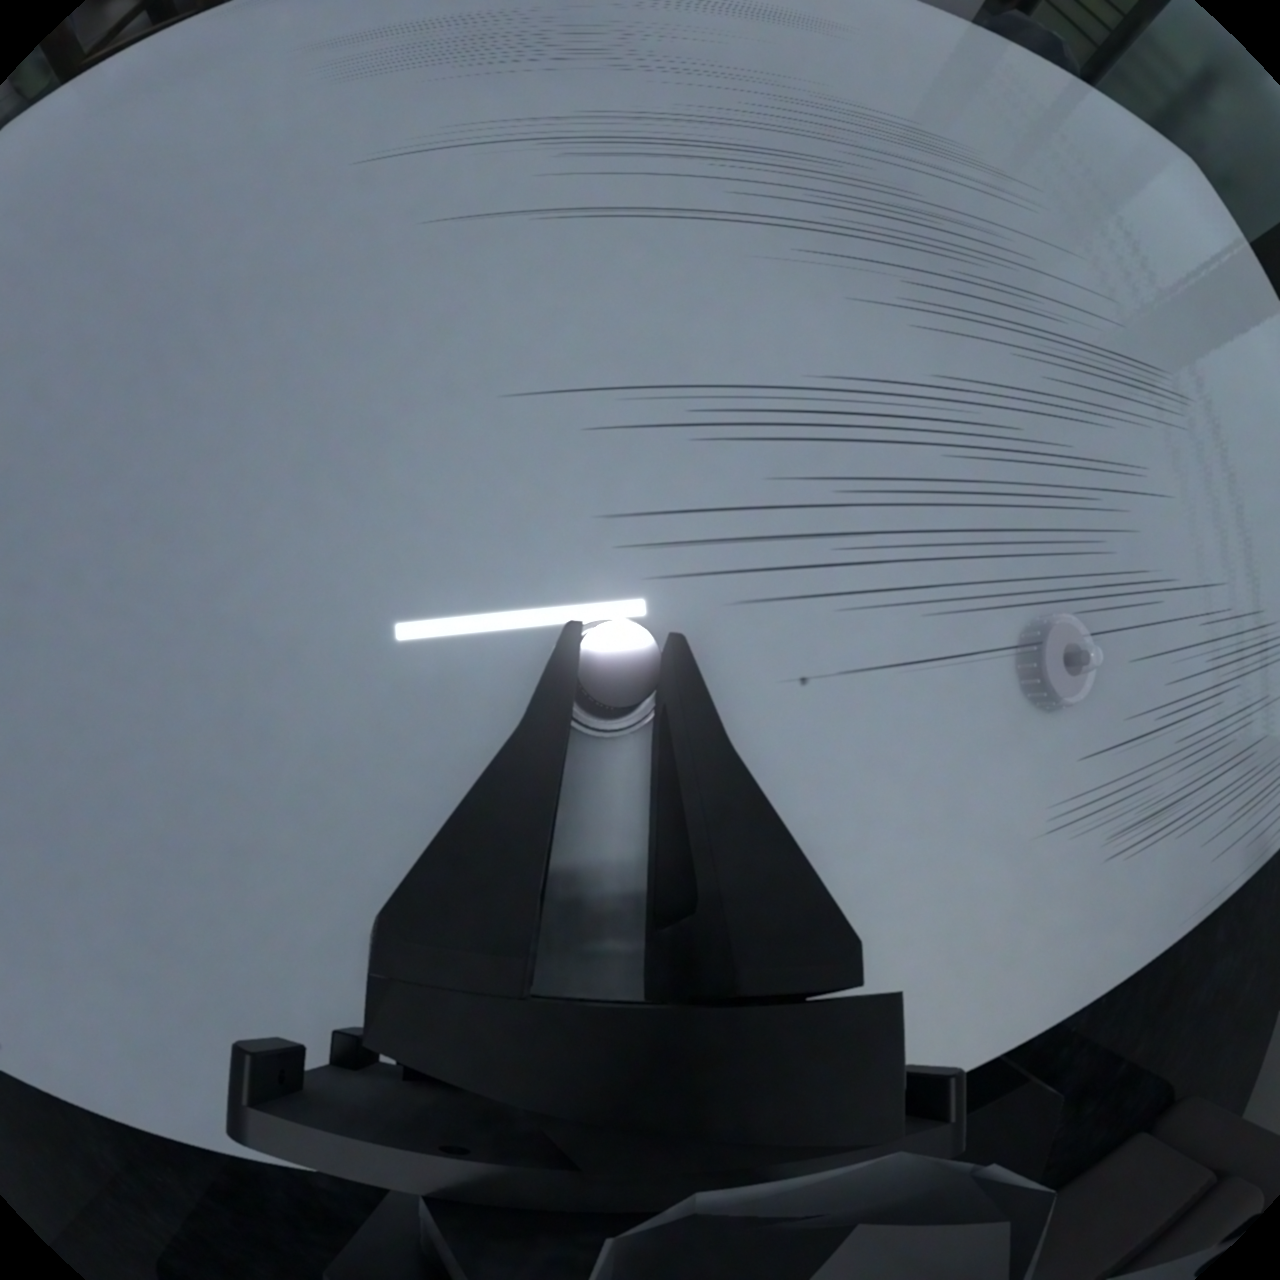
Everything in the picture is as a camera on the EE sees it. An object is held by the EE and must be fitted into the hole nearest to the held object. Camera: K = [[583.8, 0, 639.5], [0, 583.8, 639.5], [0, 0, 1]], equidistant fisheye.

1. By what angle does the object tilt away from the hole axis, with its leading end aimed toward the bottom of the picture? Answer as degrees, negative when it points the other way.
1

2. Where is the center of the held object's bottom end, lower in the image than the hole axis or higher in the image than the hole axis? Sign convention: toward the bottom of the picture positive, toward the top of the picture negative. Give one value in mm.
-2

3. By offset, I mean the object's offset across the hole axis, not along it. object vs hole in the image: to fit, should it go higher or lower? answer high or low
low

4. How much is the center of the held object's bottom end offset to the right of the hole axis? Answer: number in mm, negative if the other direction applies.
2

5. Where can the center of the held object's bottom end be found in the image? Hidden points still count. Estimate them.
(618, 665)

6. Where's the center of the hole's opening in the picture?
(609, 674)

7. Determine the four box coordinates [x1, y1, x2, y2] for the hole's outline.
[561, 627, 656, 722]

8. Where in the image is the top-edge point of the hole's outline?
(609, 626)

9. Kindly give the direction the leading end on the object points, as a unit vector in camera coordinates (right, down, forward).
[-0.13, 0.12, 0.98]

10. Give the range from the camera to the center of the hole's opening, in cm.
13.6 cm

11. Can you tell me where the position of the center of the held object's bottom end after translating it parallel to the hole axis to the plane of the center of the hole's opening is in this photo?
(617, 666)
